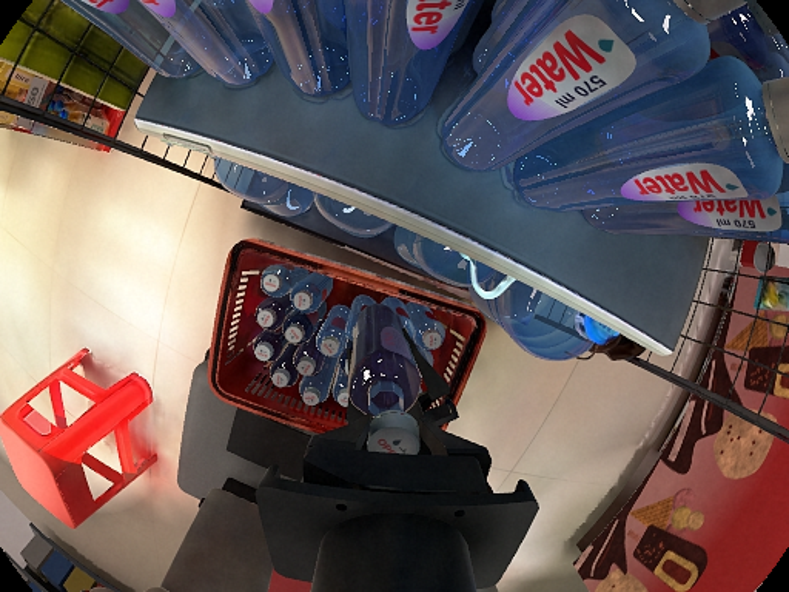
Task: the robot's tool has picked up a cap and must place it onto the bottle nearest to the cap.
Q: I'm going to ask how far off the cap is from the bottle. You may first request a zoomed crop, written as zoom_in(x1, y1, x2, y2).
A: zoom_in(300, 320, 460, 480)
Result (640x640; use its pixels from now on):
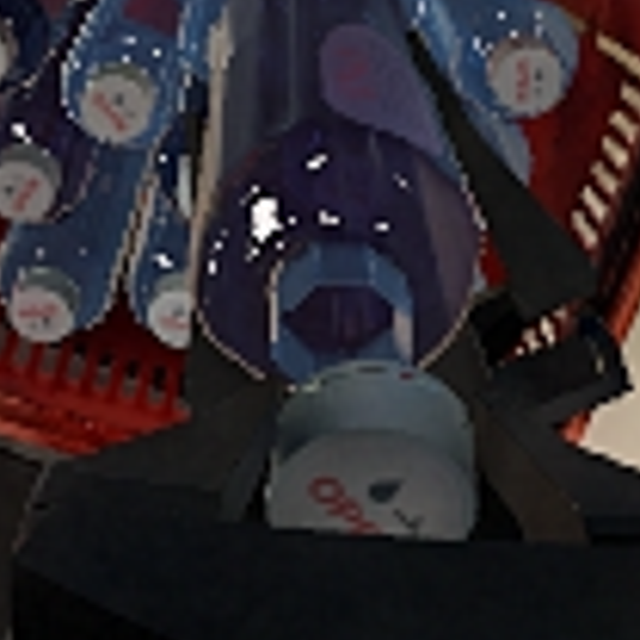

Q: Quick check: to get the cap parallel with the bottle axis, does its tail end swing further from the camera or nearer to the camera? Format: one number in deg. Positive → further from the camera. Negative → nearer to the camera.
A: 1

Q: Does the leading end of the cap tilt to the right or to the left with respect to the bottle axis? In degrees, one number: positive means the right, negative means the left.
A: 5

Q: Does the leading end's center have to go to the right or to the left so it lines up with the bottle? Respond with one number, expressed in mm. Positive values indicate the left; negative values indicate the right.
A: 3

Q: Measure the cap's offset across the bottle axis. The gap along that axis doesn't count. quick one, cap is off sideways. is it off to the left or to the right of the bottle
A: to the right
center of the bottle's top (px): (342, 340)
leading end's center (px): (373, 442)
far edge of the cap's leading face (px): (382, 520)
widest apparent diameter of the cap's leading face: 198 px
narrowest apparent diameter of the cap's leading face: 161 px
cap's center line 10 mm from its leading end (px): (372, 477)
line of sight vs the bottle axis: 30 deg
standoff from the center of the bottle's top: 29 mm
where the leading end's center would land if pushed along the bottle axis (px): (361, 353)
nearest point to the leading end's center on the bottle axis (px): (352, 428)
